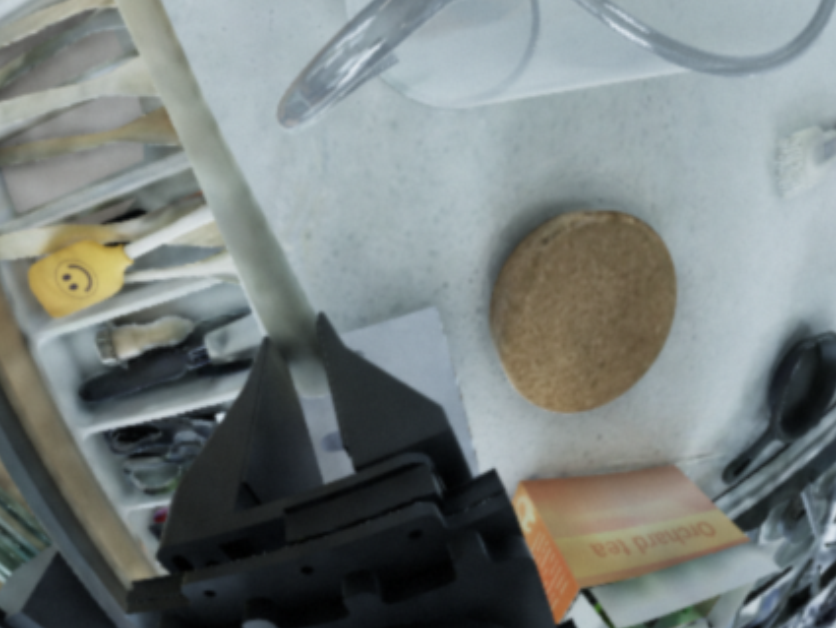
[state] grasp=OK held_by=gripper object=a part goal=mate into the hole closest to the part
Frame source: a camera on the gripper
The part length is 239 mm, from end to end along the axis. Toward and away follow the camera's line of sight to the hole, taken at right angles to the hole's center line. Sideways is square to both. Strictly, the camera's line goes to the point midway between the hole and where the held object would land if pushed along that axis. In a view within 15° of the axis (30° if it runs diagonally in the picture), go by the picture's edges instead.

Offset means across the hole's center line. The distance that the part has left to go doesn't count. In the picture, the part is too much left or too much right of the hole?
Too much right
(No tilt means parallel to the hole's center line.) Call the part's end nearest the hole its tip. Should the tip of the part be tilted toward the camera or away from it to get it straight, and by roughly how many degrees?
Away from the camera, 6°
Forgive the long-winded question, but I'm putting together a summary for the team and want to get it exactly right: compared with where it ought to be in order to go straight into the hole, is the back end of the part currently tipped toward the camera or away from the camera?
Away
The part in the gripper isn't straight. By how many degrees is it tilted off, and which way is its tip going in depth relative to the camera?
6°, tip toward the camera
